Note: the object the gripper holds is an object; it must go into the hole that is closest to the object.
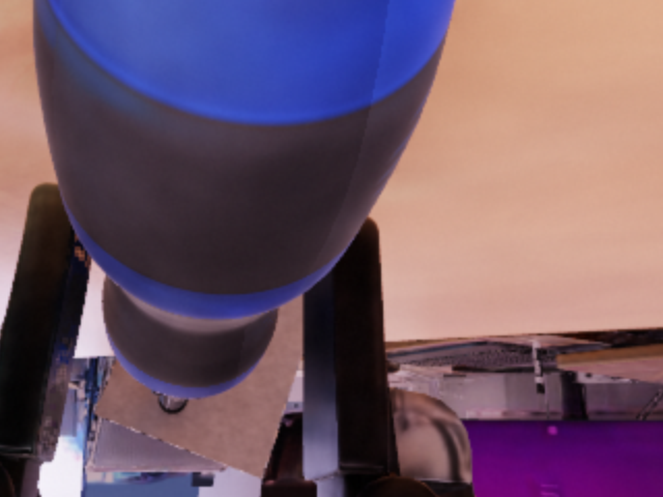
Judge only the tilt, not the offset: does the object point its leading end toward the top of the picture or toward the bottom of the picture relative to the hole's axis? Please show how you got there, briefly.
Leading end at (172, 396)
50 mm back along its center line: (181, 352)
If it were straight, that would be at (176, 385)
The difference has a component of 33.1 px toward the top of the picture
At about 4.26 px/mm, that's 33.1 / 4.26 = 7.8 mm
Its rear end leans asin(7.8 / 50) = 9° that way, so its leading end points toward the bottom of the picture
So: down
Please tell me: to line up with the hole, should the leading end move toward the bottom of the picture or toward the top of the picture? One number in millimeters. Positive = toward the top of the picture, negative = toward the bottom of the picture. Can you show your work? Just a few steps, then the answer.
Leading end at (172, 396), hole at (173, 398)
Gap along the axis ≈ 1.0 mm
Pushed straight in, it lands at (172, 397)
Its miss has a component of 1.4 px toward the top of the picture
Scale that way ≈ 3.34 px/mm
Offset = 1.4 / 3.34 = 0.4 mm
So: -0.4
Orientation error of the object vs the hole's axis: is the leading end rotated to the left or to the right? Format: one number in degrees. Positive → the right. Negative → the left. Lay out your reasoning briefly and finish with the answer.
Leading end at (172, 396)
50 mm back along its center line: (181, 352)
If it were straight, that would be at (176, 385)
The difference has a component of 3.9 px to the right
At about 4.19 px/mm, that's 3.9 / 4.19 = 0.9 mm
Its rear end leans asin(0.9 / 50) = 1° that way, so its leading end points to the left
So: -1
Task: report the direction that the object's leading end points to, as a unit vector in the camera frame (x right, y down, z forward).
[-0.09, 0.44, 0.89]
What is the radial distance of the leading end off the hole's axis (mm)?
0.5
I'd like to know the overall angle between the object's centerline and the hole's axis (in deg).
9
